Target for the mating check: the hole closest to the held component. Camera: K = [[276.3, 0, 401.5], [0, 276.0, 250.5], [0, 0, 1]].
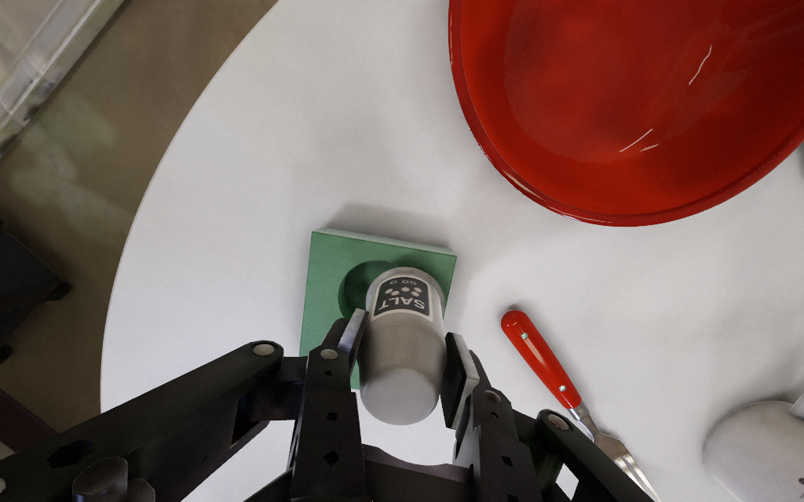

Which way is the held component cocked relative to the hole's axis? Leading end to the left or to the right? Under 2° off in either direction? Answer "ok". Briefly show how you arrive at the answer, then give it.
Leading end at [405, 302]
50 mm back along its center line: [401, 358]
If it were straight, that would be at [404, 348]
The difference has a component of 1.9 px to the left
At about 2.36 px/mm, that's 1.9 / 2.36 = 0.8 mm
Its tail end leans asin(0.8 / 50) = 1° that way, so its leading end points to the right
=> ok

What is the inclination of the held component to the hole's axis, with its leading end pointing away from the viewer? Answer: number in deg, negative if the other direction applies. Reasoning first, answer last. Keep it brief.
Leading end at [405, 302]
50 mm back along its center line: [401, 358]
If it were straight, that would be at [404, 348]
The difference has a component of 10.2 px away from the viewer
At about 2.13 px/mm, that's 10.2 / 2.13 = 4.8 mm
Its tail end leans asin(4.8 / 50) = 6° that way, so its leading end points toward the viewer
=> -6
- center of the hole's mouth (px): [378, 299]
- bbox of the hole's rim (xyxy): [338, 260, 418, 335]
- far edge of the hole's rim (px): [373, 335]
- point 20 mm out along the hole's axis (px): [374, 313]
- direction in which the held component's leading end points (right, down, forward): [0.04, -0.30, 0.95]
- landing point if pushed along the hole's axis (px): [405, 299]
